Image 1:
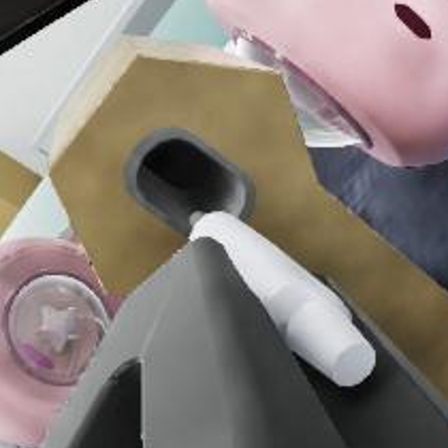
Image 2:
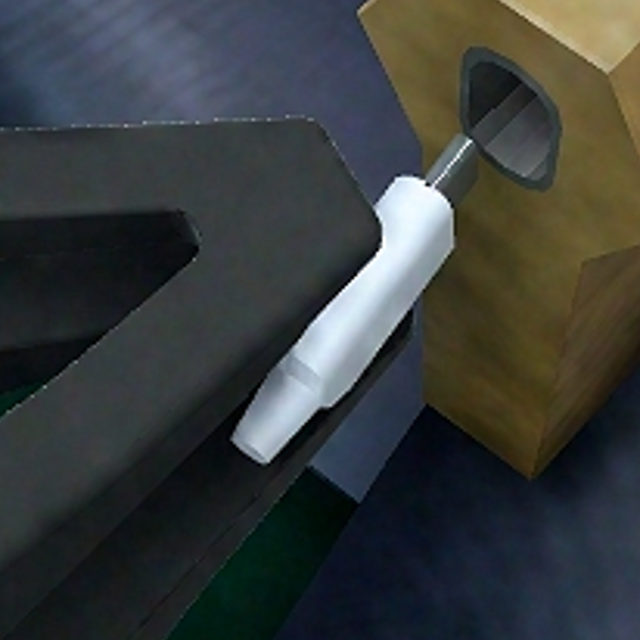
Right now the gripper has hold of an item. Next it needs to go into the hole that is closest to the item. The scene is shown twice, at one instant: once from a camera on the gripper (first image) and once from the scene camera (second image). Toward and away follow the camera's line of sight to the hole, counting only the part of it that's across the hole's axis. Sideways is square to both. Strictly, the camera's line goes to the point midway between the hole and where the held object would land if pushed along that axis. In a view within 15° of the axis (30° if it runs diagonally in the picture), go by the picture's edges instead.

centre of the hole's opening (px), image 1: (191, 188)
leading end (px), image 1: (215, 232)
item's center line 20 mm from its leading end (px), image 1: (280, 294)
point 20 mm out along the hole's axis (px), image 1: (223, 248)
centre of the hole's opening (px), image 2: (508, 121)
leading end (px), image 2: (466, 158)
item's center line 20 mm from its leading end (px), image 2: (344, 323)
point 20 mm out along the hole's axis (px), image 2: (362, 267)
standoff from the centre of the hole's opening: 3 mm
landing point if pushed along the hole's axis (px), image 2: (486, 139)
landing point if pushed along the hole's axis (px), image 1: (211, 224)
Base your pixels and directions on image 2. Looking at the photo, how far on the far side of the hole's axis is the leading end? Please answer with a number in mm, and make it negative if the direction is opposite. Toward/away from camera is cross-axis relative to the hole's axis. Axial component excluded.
6
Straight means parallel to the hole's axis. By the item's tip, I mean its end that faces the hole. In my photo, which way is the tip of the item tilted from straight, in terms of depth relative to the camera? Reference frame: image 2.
Toward the camera
